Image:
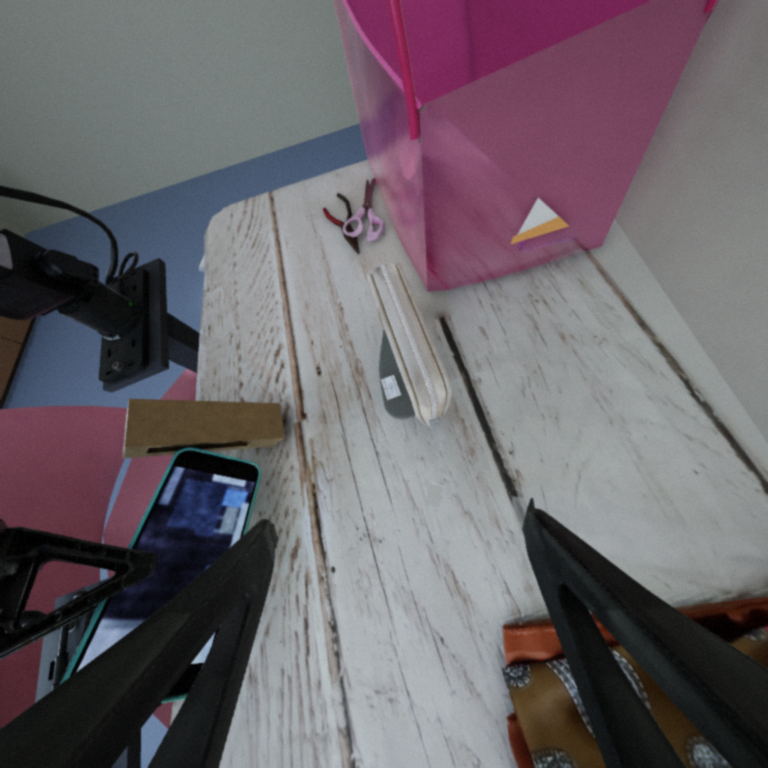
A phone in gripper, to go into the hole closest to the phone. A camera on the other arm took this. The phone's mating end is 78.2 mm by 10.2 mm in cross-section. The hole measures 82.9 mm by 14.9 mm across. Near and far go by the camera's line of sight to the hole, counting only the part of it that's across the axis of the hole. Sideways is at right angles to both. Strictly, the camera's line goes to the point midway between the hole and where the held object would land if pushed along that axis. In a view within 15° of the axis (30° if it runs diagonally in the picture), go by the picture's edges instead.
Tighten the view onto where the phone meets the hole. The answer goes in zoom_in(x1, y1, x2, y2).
zoom_in(100, 390, 350, 640)
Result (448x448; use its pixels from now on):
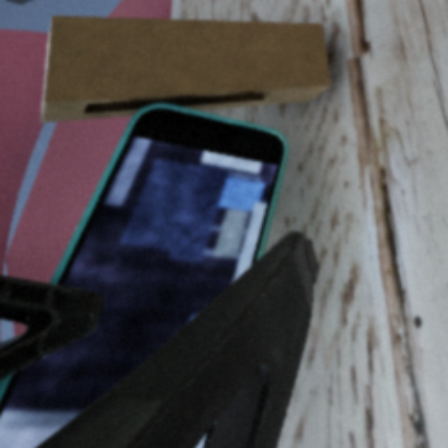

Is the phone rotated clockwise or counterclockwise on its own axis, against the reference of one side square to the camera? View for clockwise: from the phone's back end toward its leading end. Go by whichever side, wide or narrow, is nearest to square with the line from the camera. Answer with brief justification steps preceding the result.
Across its leading end, its midline runs from [155, 104] to [279, 133]
Square to the camera, that would run from [154, 107] to [281, 130]
So it's rolled about 7° clockwise
Answer: Clockwise

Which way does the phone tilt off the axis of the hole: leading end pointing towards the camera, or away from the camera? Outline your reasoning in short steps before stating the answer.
If it were straight, the phone would be seen about 75° from end-on
It's seen about 65° from end-on
Its back end leans 75 - 65 = 10° towards the camera, so its leading end points away from the camera
Answer: Away

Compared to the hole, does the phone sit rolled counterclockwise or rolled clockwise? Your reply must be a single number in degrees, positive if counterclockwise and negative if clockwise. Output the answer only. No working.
1
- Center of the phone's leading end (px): [220, 119]
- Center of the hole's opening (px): [186, 101]
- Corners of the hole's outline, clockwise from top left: [87, 103], [272, 92], [264, 100], [83, 113]
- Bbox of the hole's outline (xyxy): [83, 92, 272, 113]
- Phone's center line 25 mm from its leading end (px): [204, 164]
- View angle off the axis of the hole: 73°
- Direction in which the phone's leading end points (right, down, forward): [-0.05, -0.75, 0.66]
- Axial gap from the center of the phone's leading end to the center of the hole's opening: 11.0 mm
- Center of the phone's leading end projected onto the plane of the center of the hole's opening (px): [219, 100]
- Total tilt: 22°
